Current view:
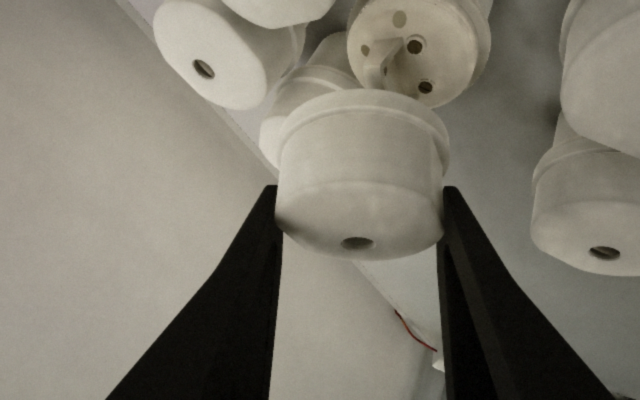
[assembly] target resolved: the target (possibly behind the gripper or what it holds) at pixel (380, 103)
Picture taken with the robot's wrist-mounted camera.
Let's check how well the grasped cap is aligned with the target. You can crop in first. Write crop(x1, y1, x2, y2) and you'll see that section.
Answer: crop(220, 0, 510, 290)
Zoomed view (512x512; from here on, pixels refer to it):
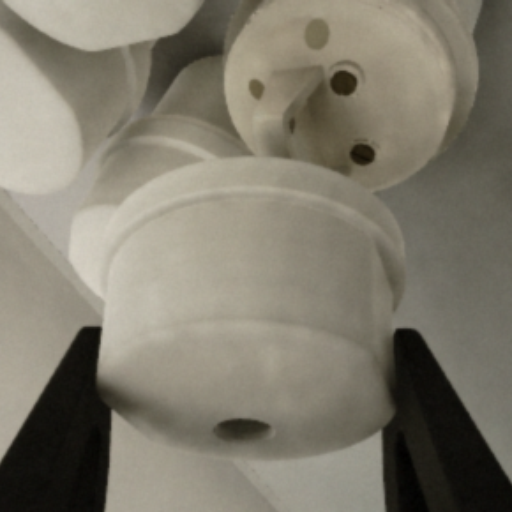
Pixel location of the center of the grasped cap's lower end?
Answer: [249, 264]
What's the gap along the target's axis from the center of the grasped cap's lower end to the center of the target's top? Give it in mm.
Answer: 16.4 mm
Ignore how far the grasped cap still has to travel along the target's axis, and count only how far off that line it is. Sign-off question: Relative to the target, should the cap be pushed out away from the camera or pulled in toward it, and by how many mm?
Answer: In toward the camera, 4.1 mm
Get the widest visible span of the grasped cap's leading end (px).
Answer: 300 px
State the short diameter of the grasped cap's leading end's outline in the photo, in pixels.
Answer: 186 px
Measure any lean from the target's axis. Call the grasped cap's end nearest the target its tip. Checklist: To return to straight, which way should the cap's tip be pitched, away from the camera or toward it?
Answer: The tip should be pitched 3.6° toward the camera.
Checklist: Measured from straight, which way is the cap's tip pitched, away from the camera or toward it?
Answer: The tip is pitched 3.6° away from the camera.
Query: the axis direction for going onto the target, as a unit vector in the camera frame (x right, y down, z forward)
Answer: [0.40, -0.79, 0.46]
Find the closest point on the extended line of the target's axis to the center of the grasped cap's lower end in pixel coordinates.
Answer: [250, 249]
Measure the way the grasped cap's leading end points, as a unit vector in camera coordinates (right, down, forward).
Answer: [0.08, -0.86, 0.50]
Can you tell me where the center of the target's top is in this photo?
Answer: [283, 182]
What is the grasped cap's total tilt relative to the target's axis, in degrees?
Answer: 18.8 degrees
